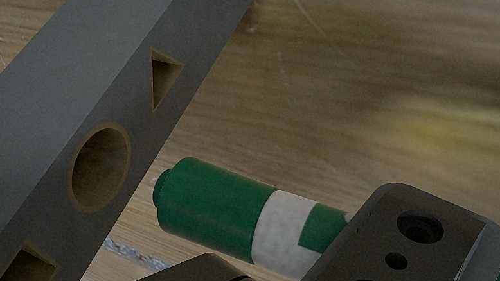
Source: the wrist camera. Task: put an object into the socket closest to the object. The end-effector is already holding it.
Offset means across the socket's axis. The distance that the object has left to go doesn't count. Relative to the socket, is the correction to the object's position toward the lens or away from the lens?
Toward the lens

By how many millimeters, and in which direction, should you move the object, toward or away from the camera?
2.6 mm toward the camera
